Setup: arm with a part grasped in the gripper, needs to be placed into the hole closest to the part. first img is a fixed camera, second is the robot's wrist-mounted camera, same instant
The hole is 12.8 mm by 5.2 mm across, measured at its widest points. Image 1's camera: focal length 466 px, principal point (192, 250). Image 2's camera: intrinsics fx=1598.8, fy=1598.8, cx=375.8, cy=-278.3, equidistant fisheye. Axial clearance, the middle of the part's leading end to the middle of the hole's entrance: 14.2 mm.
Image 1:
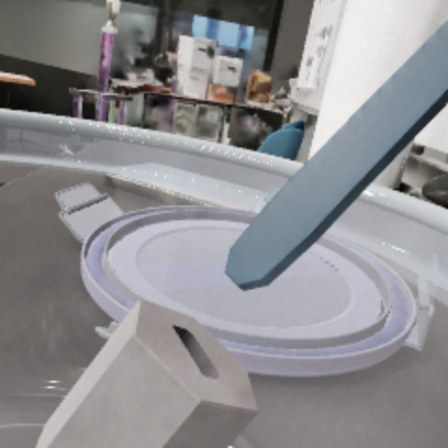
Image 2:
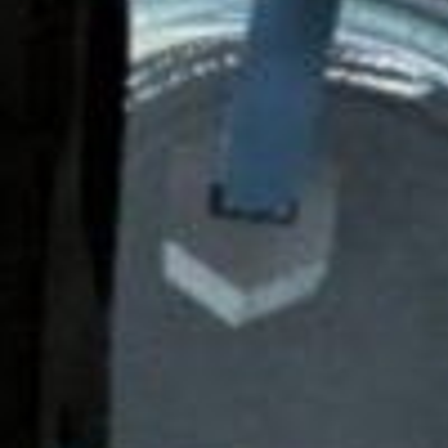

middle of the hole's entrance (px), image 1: (196, 351)
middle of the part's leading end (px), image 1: (233, 282)
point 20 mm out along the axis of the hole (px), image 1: (269, 261)
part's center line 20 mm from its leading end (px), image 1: (323, 190)
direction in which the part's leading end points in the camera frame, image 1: [-0.69, 0.72, 0.09]
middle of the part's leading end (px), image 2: (256, 206)
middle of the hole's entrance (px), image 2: (253, 202)
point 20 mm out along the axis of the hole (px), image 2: (261, 170)
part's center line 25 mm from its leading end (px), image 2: (268, 132)
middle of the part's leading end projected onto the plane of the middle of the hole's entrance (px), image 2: (251, 226)
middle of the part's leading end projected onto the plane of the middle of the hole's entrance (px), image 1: (181, 347)
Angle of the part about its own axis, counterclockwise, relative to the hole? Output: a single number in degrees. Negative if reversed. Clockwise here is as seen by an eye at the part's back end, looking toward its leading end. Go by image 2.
3
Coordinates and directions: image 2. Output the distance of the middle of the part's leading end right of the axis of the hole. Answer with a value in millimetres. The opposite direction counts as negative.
-0.2
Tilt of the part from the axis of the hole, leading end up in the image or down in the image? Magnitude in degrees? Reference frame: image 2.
10 degrees down
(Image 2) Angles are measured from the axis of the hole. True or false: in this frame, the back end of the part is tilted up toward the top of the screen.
True
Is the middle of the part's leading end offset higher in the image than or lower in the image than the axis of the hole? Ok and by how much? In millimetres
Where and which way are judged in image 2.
3.8 mm lower
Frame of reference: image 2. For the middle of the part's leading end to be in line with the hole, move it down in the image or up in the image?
up
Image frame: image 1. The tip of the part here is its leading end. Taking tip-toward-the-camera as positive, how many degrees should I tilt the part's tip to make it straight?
-8 degrees
